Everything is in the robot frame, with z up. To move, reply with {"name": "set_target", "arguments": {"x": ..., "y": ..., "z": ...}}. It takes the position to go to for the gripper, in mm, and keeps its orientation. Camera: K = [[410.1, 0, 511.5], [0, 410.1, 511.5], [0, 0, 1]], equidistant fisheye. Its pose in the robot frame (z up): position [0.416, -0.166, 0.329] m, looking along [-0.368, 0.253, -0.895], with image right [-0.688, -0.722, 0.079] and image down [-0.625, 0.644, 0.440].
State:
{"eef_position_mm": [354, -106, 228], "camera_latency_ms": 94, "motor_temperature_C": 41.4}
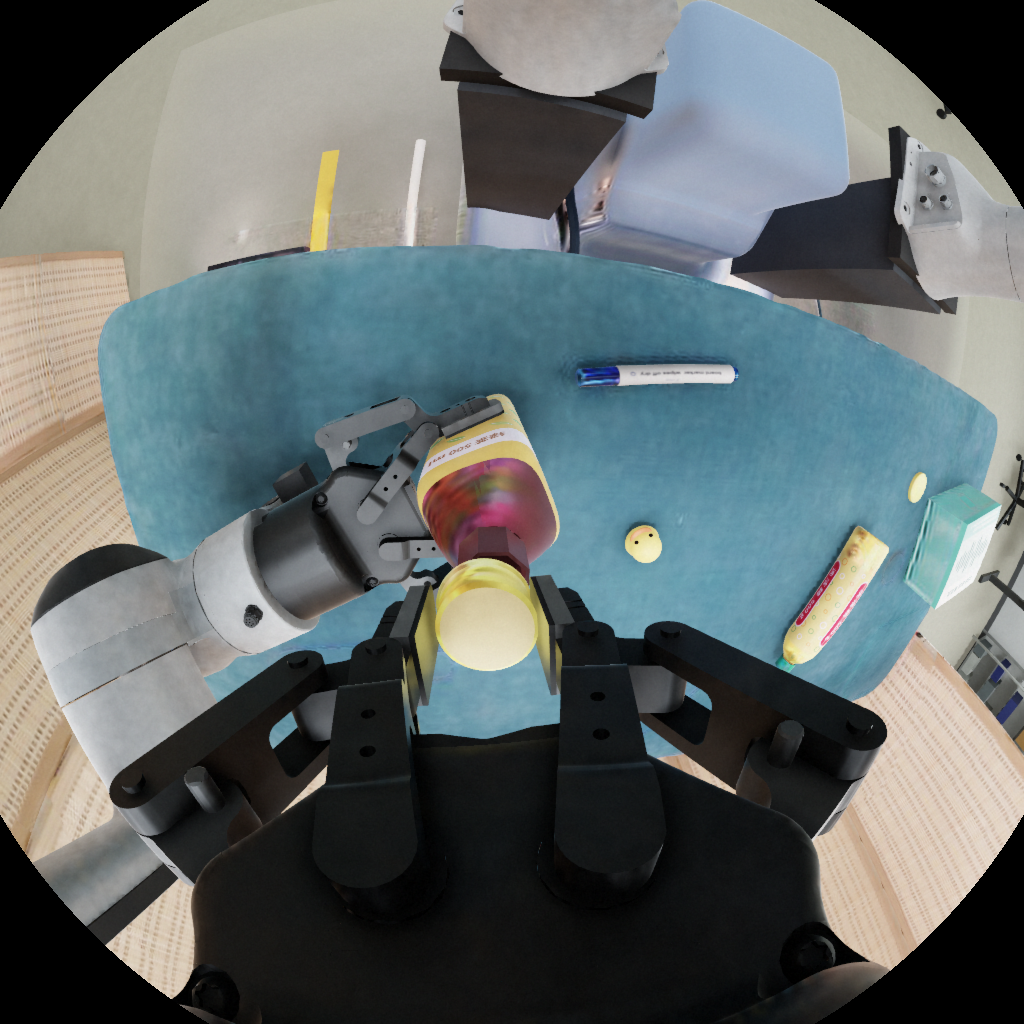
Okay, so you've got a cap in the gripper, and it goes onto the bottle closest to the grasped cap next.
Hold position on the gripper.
{"name": "set_target", "arguments": {"x": 354, "y": -106, "z": 228}}

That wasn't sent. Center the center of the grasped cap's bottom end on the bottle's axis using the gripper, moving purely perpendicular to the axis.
{"name": "set_target", "arguments": {"x": 354, "y": -111, "z": 228}}
